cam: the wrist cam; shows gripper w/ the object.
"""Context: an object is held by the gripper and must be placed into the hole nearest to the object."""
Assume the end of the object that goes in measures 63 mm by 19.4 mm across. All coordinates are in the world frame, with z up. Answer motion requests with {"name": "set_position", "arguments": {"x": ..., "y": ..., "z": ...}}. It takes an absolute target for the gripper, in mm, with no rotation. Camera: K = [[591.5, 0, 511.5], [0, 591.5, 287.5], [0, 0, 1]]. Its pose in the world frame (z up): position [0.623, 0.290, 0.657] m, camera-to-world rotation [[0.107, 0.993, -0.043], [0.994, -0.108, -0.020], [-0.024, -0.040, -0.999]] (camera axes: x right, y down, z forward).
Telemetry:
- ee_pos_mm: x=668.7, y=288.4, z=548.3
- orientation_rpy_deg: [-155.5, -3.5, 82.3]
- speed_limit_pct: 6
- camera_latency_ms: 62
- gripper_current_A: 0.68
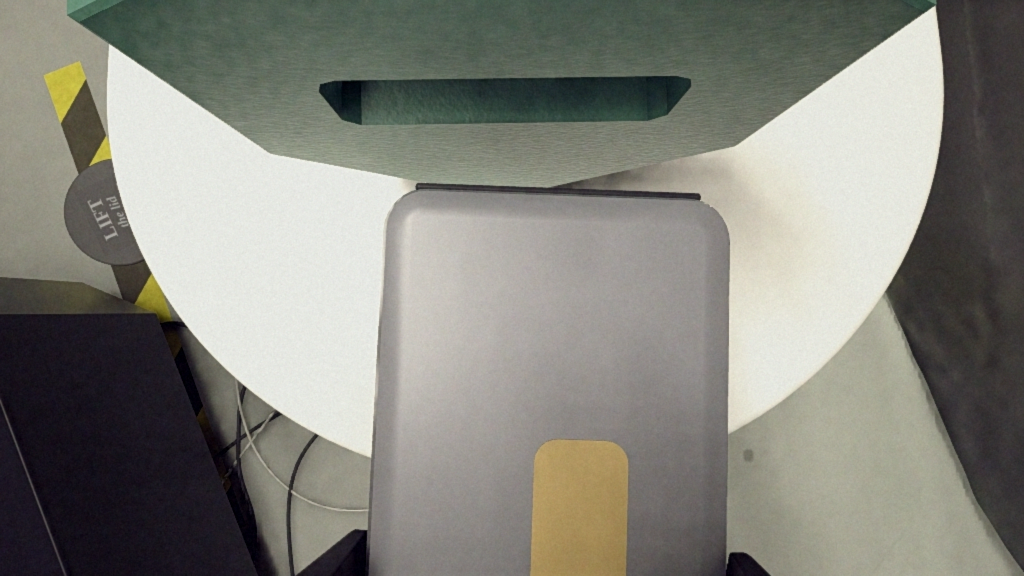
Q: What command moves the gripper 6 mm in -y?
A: {"name": "set_position", "arguments": {"x": 668.7, "y": 282.4, "z": 548.3}}
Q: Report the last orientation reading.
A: [-155.5, -3.5, 82.3]
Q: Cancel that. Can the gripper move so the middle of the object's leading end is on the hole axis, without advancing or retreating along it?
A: {"name": "set_position", "arguments": {"x": 667.9, "y": 279.2, "z": 548.0}}
